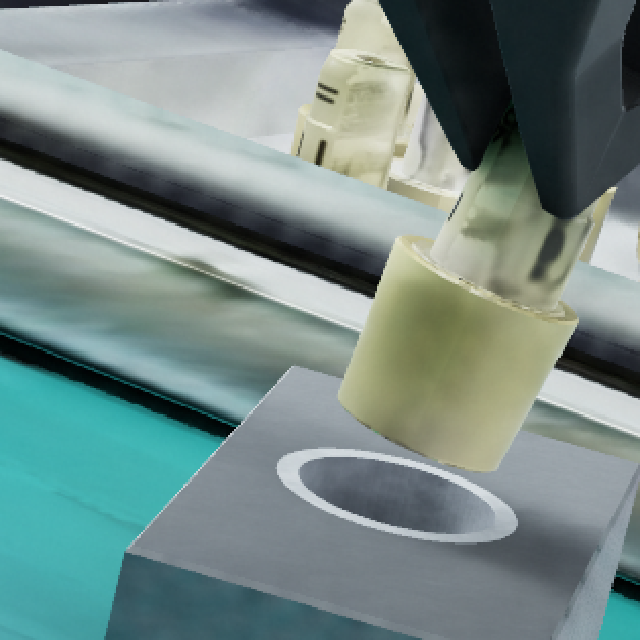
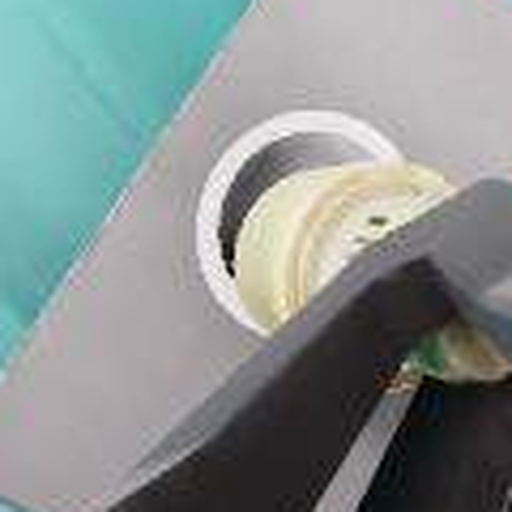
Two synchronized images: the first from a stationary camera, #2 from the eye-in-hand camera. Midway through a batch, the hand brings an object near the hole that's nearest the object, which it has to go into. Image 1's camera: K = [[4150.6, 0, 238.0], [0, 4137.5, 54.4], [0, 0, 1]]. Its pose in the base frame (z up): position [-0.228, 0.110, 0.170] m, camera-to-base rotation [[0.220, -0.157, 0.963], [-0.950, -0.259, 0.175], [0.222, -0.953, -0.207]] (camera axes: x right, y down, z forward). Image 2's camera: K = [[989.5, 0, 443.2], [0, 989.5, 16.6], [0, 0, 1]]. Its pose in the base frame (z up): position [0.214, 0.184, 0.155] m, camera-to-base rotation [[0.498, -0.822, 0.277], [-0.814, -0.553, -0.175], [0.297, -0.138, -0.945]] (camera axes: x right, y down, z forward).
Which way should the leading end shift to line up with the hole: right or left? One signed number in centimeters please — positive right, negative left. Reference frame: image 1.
-0.05
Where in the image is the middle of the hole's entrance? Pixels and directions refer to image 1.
(397, 494)
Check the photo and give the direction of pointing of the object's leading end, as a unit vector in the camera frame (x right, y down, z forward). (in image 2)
[-0.48, 0.12, 0.87]
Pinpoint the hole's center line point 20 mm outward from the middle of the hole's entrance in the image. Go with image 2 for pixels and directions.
(344, 235)
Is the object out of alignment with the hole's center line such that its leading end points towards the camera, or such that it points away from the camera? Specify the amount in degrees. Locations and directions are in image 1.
4 degrees towards
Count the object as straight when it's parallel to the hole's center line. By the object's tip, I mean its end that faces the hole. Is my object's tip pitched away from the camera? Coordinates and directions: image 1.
No.
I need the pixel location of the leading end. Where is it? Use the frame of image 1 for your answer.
(416, 433)
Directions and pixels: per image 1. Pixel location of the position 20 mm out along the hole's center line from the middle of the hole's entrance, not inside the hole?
(438, 328)
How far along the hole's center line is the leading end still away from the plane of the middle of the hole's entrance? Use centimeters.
0.85 cm
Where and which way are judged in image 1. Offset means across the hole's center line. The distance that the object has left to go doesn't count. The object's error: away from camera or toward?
Toward the camera.
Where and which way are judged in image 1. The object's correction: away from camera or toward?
Away from the camera.
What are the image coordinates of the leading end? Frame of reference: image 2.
(316, 256)
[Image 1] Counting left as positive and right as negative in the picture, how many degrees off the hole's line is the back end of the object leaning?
-11°
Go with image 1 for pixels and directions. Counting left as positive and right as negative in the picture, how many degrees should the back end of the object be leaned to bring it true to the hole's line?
11°
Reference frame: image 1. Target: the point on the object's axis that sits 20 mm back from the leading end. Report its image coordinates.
(490, 273)
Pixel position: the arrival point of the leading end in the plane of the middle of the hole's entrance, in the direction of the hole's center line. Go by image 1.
(399, 504)
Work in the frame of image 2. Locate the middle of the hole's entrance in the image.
(312, 224)
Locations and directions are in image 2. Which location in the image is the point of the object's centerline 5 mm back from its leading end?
(332, 260)
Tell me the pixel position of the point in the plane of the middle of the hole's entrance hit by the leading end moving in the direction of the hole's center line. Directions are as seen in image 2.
(304, 250)
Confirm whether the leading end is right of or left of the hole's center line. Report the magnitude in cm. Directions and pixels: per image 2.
0.09 cm left
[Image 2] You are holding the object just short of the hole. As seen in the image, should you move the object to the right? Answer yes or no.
Yes
